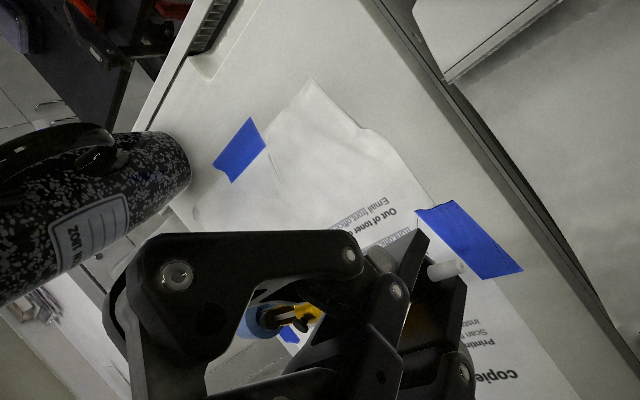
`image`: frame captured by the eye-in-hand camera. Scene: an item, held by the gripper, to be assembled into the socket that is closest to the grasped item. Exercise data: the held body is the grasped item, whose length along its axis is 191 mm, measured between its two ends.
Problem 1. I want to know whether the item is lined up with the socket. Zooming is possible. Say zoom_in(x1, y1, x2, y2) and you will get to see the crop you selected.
zoom_in(220, 270, 320, 370)
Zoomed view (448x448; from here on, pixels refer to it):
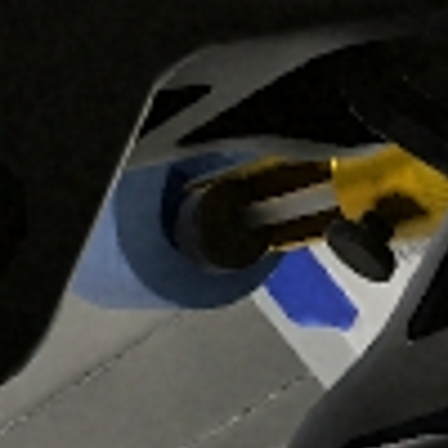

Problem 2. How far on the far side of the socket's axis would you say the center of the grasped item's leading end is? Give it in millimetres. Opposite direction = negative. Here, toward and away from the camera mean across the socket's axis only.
0

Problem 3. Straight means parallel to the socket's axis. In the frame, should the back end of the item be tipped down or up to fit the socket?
down

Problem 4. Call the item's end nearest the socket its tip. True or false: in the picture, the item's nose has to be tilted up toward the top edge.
True

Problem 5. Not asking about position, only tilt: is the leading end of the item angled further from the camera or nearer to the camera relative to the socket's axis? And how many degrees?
Nearer, 1°
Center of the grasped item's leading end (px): (217, 223)
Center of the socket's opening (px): (208, 203)
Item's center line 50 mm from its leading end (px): (334, 189)
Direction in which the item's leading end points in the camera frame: [-0.49, 0.39, 0.78]
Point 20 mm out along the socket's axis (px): (248, 197)
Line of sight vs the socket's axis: 20°
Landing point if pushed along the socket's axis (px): (212, 224)
